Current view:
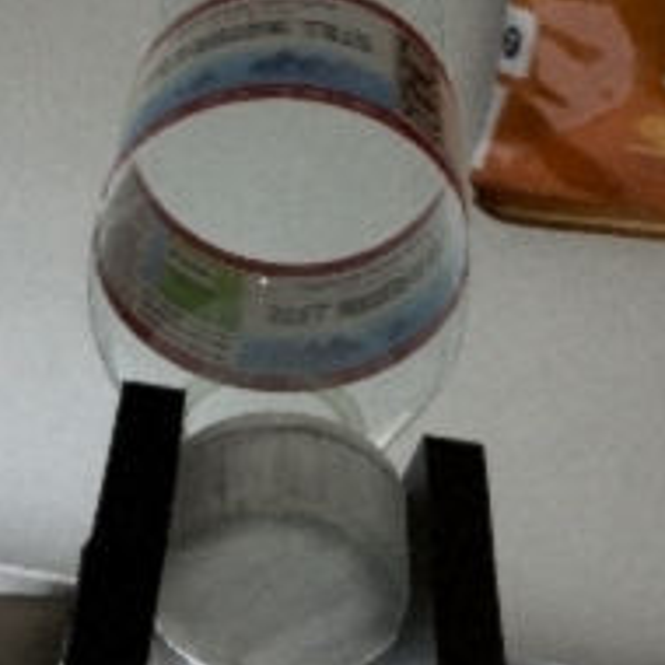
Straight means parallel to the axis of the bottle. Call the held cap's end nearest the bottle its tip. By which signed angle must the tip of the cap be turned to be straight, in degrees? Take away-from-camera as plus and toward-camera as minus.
-6°
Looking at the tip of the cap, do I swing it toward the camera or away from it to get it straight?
Toward
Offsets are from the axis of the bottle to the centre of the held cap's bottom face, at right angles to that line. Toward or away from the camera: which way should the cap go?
Away from the camera
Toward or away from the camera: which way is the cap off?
Toward the camera
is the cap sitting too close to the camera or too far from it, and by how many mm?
too close to the camera, 23.3 mm
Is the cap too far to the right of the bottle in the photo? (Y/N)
Y
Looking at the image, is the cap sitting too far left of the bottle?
No
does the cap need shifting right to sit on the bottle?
no
